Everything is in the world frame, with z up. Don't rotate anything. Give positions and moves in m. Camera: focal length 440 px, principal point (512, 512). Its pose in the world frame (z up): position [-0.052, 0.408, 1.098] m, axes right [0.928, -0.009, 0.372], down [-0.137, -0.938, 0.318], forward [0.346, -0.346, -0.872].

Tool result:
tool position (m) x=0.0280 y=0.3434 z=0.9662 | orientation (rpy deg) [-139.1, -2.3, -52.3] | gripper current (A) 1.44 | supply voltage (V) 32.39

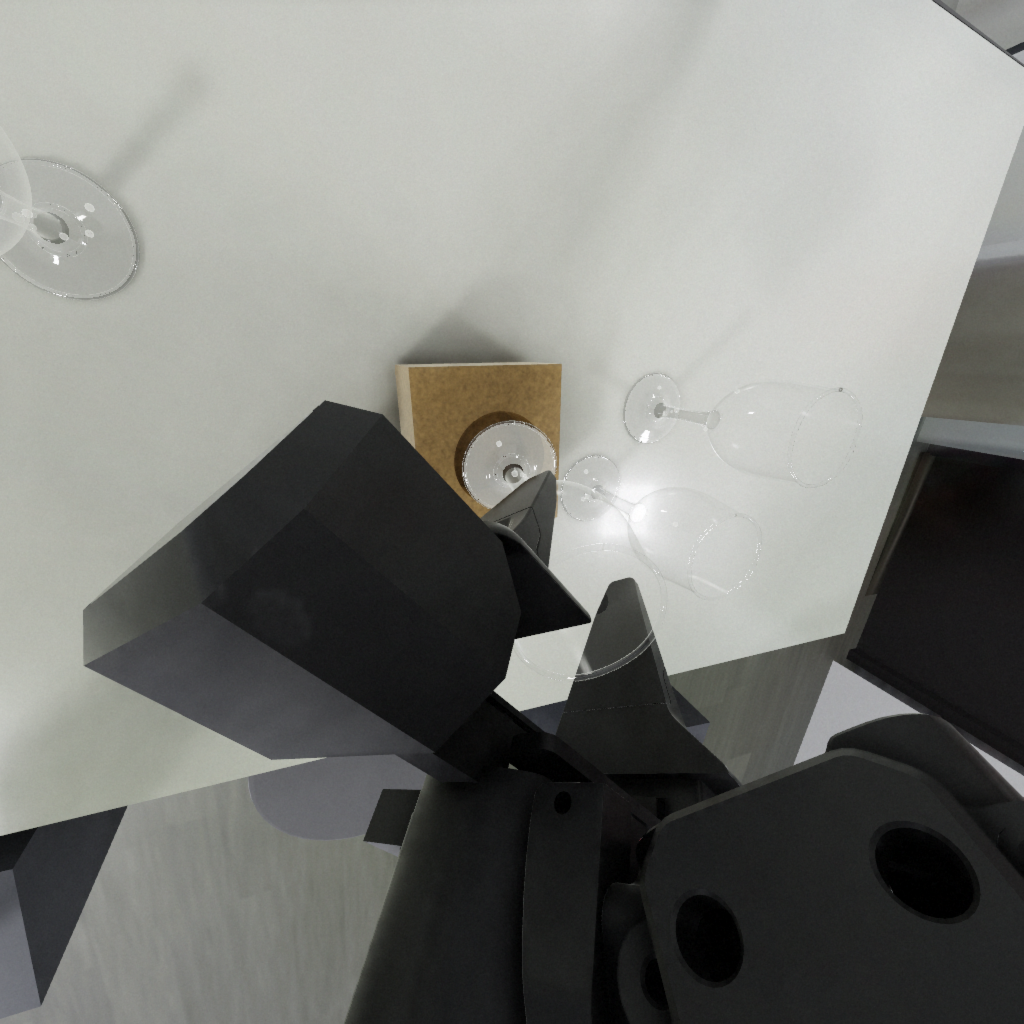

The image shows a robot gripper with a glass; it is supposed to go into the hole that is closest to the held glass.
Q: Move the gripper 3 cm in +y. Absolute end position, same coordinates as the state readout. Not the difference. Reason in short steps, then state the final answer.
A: Now at x=0.0280 y=0.3434 z=0.9662
Move by x=0.0000 y=0.0300 z=0.0000
x: 0.0280 + 0.0000 = 0.0280
y: 0.3434 + 0.0300 = 0.3734
z: 0.9662 + 0.0000 = 0.9662
Answer: x=0.0280 y=0.3734 z=0.9662
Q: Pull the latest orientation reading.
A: [-139.1, -2.3, -52.3]
